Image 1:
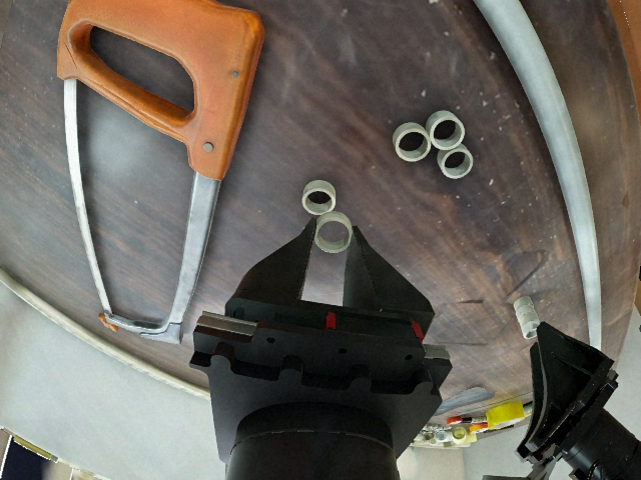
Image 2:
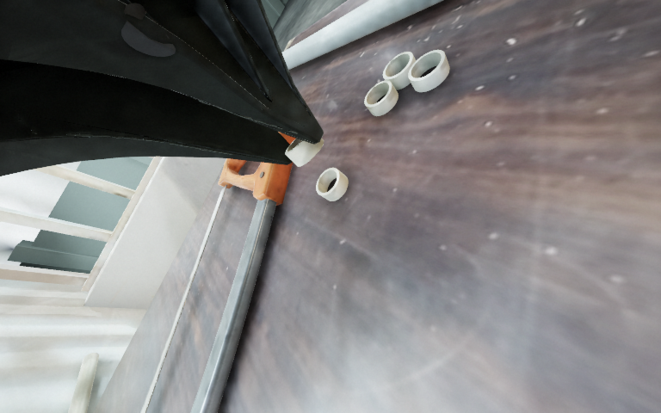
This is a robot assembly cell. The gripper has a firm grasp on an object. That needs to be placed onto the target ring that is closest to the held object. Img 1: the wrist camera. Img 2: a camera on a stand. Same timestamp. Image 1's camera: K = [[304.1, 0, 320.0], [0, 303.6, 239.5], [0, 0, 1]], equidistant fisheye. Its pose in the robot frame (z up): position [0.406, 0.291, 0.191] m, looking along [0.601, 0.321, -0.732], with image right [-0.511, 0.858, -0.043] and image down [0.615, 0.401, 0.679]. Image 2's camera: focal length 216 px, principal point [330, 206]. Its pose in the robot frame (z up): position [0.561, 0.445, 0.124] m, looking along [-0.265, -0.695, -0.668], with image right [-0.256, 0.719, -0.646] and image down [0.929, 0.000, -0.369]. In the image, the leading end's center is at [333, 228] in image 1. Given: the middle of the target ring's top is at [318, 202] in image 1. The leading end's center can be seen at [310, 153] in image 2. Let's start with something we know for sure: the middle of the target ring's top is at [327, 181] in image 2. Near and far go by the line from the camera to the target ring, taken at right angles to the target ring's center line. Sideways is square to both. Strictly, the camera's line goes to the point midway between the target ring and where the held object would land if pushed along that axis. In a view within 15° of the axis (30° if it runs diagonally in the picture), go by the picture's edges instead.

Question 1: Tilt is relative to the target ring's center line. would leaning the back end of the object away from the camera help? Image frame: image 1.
yes
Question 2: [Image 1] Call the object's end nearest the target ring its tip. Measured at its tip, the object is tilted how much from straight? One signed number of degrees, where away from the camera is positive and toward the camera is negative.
+18°
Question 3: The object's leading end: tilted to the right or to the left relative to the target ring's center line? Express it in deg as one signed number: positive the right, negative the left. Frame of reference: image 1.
-1
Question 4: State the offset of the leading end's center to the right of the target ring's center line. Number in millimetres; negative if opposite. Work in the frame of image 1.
9.3
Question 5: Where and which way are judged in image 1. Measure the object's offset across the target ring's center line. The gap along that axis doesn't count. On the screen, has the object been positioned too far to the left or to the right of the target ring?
It has been positioned too far to the right.
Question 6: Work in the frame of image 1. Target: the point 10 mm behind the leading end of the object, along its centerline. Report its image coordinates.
[333, 235]
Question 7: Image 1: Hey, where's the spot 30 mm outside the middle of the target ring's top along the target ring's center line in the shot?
[316, 233]
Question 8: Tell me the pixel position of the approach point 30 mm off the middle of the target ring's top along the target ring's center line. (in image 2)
[293, 158]
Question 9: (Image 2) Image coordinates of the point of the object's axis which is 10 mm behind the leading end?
[298, 140]
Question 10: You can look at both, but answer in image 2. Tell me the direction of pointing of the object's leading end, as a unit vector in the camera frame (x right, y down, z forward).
[0.64, 0.61, 0.46]
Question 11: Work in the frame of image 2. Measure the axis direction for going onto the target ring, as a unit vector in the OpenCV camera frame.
[0.65, 0.37, 0.67]
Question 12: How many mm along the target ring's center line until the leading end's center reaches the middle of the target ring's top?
25.1 mm
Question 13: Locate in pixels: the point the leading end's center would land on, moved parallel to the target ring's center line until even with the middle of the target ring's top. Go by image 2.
[337, 173]
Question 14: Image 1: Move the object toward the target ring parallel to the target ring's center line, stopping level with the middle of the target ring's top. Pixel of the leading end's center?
[333, 202]
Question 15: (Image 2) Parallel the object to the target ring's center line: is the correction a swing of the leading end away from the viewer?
Yes
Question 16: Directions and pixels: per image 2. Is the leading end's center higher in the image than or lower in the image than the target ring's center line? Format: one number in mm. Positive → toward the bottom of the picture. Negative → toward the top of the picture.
-8.0
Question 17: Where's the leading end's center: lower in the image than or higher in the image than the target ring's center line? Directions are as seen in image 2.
Higher
